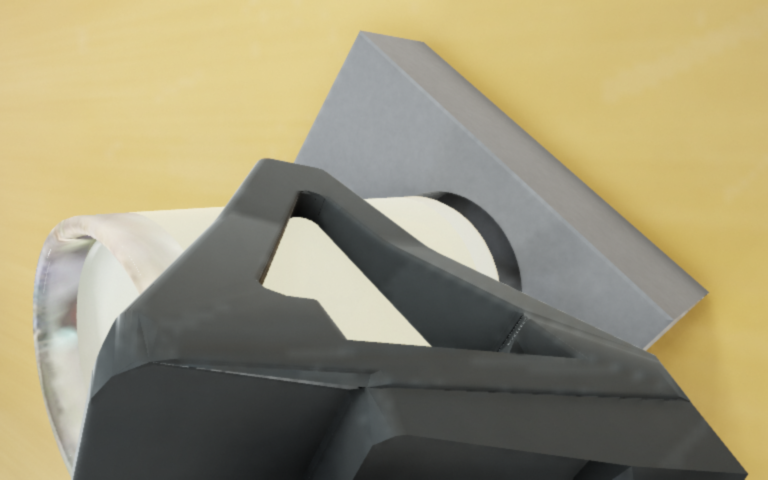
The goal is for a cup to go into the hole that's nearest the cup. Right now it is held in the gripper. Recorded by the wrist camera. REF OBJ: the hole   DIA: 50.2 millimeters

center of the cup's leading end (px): (426, 286)
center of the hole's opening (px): (439, 281)
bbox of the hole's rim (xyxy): [371, 191, 521, 370]
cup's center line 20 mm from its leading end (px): (374, 301)
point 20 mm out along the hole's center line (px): (394, 296)
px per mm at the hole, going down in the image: 3.6
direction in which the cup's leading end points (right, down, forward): [0.67, -0.13, 0.73]
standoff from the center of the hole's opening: 9.8 mm
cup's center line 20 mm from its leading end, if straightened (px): (377, 301)
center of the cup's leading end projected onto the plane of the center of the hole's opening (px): (447, 279)
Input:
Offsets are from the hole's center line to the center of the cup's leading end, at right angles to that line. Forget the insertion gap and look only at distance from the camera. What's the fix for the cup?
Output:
Move it away from the camera.
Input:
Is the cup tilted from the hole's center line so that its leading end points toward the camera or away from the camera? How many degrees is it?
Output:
3° toward
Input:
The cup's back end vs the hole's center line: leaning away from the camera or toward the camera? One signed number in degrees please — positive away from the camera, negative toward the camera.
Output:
3
